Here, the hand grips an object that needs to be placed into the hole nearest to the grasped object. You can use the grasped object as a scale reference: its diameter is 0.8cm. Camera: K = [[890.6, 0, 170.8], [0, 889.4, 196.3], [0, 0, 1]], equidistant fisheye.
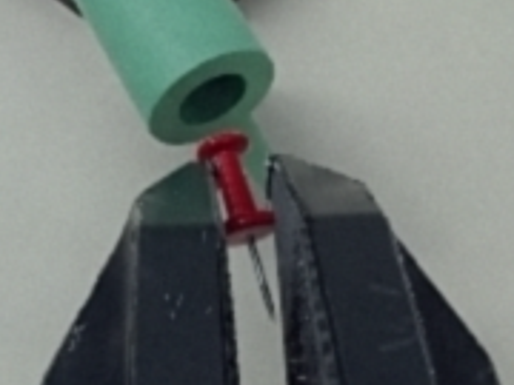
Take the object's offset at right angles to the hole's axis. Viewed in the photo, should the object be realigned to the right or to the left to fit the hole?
Right
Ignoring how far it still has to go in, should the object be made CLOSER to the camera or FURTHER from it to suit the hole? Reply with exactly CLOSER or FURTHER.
CLOSER
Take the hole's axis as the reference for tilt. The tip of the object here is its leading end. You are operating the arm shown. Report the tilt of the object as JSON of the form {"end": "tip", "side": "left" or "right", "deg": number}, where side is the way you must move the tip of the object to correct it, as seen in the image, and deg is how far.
{"end": "tip", "side": "left", "deg": 13.0}
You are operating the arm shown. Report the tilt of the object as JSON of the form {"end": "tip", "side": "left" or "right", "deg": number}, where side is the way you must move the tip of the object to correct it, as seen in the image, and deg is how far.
{"end": "tip", "side": "left", "deg": 13.0}
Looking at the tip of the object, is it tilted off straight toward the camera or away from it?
Toward
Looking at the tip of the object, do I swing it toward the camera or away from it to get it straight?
Away
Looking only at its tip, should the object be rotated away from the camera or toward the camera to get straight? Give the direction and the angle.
Away from the camera, 2.6°
